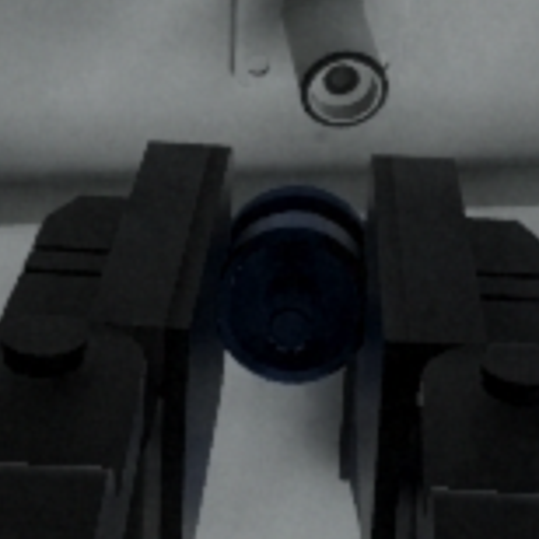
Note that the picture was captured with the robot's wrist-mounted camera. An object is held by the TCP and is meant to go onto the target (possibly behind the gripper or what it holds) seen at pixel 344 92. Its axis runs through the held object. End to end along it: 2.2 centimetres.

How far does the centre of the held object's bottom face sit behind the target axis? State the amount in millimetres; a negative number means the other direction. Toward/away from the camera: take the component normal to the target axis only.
2
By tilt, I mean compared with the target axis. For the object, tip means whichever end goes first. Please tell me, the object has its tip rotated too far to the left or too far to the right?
Too far to the right.
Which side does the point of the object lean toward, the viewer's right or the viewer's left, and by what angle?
The viewer's right, 3°
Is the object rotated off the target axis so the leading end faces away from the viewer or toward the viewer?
away
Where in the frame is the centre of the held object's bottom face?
[297, 263]
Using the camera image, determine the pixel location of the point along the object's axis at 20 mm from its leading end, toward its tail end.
[290, 324]
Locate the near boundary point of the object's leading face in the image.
[280, 185]
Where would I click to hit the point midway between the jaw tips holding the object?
[292, 296]
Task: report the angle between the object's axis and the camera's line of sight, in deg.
13 degrees
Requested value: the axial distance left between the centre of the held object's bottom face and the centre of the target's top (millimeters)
21 mm
